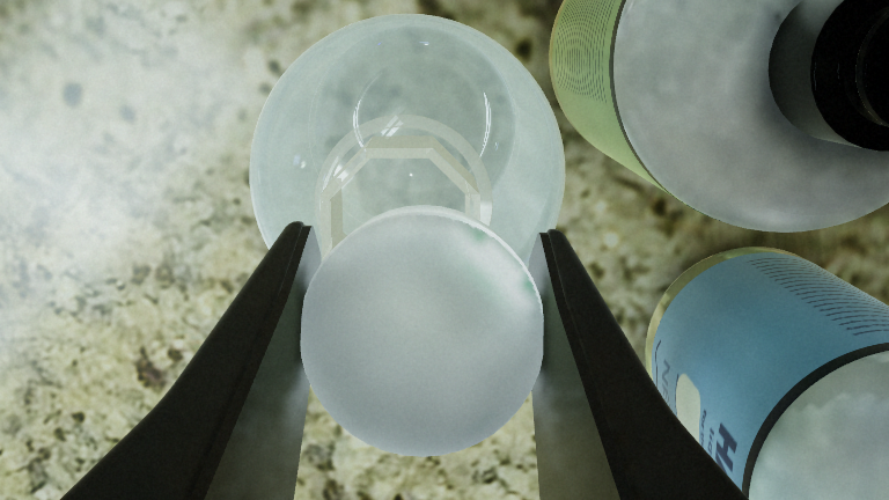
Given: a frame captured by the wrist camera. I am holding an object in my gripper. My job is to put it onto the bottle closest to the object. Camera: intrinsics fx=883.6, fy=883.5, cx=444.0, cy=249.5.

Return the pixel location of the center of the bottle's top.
(400, 227)
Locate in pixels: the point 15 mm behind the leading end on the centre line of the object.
(422, 331)
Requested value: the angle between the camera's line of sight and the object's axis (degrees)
8°
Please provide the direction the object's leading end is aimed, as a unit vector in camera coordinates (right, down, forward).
[-0.02, -0.07, 1.00]
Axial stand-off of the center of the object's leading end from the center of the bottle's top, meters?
Hard to tell from nearly end-on: probably 0.0040 to 0.0170 m. A look from the side would settle it.
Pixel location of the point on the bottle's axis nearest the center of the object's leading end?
(398, 237)
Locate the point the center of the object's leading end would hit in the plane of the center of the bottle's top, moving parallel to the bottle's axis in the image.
(424, 299)
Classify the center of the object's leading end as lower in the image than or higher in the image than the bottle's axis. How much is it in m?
lower, 0.0104 m
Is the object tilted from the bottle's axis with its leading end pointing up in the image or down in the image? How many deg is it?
down, 9°
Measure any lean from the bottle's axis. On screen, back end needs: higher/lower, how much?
Lower, 9°
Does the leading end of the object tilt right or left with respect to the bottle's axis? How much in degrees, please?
0°
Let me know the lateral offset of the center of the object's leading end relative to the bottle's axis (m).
0.0109 m
